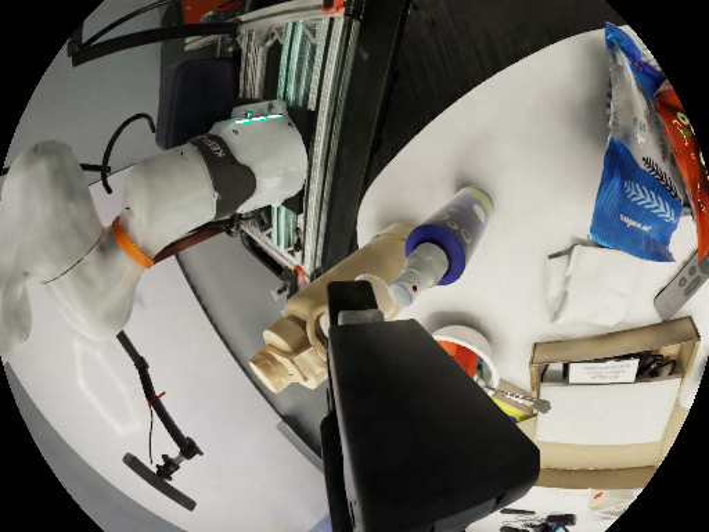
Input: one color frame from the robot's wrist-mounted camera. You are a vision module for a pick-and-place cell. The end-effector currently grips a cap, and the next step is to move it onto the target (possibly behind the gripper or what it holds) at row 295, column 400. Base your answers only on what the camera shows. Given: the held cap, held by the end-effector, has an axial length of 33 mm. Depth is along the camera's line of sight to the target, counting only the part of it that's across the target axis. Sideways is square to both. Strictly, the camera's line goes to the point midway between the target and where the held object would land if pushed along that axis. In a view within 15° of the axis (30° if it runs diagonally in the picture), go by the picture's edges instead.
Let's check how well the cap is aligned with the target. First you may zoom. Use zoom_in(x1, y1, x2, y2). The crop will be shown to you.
zoom_in(320, 190, 460, 330)
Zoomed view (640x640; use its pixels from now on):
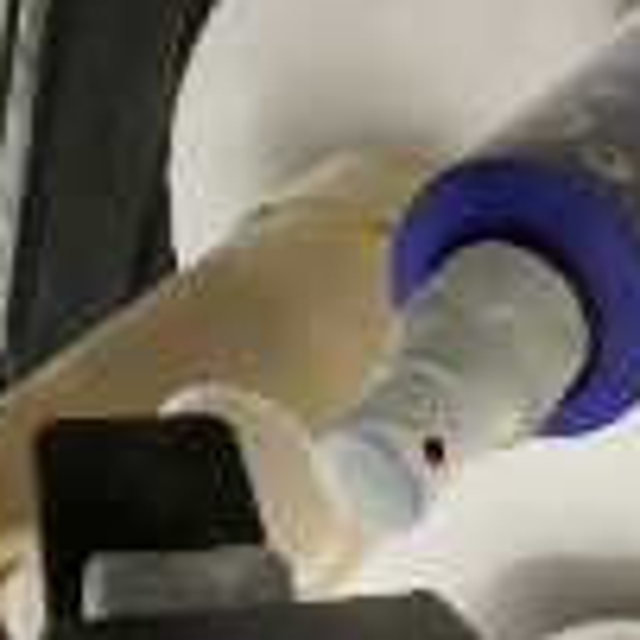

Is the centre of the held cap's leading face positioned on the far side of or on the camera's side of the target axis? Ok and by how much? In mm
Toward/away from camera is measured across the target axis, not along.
camera's side, 4 mm

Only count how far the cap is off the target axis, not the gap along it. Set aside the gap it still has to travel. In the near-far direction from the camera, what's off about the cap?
It's too near the camera.

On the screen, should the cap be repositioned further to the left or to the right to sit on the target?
It should be repositioned further to the right.

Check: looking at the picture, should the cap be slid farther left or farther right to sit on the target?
Farther right

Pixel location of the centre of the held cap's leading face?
(249, 483)

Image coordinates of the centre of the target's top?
(367, 483)

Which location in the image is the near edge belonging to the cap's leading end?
(301, 424)

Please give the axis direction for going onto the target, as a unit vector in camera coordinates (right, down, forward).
[0.61, -0.46, 0.64]

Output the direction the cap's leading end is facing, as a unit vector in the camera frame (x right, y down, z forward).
[0.60, -0.47, 0.65]

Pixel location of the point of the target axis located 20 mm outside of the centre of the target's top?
(285, 573)

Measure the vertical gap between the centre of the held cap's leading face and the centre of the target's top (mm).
17 mm

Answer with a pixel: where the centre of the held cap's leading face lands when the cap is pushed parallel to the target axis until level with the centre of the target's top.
(322, 412)

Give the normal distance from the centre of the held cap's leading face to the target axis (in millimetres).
11 mm
